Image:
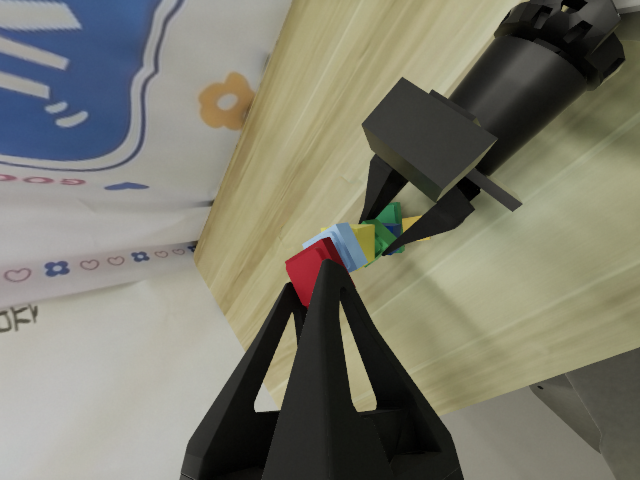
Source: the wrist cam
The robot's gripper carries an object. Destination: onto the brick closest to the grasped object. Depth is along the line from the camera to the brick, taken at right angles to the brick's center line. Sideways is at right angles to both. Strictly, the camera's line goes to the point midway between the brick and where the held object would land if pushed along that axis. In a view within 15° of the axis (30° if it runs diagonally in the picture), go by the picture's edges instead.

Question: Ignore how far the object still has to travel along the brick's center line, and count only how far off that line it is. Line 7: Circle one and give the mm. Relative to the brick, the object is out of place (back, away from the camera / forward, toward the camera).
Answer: Forward, toward the camera, 2.6 mm

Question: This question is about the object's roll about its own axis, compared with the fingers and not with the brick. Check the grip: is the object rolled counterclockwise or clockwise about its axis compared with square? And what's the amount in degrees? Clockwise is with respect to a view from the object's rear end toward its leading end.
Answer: Counterclockwise, 0.6°

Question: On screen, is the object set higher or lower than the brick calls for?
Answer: lower

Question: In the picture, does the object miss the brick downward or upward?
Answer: It misses downward in the picture.
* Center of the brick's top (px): (323, 257)
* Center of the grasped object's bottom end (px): (322, 271)
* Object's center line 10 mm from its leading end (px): (313, 276)
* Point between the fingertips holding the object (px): (313, 274)
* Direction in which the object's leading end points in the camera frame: [0.54, -0.14, 0.83]
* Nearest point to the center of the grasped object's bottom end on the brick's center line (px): (314, 260)
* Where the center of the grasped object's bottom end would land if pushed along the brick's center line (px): (331, 267)
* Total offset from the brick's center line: 8.3 mm
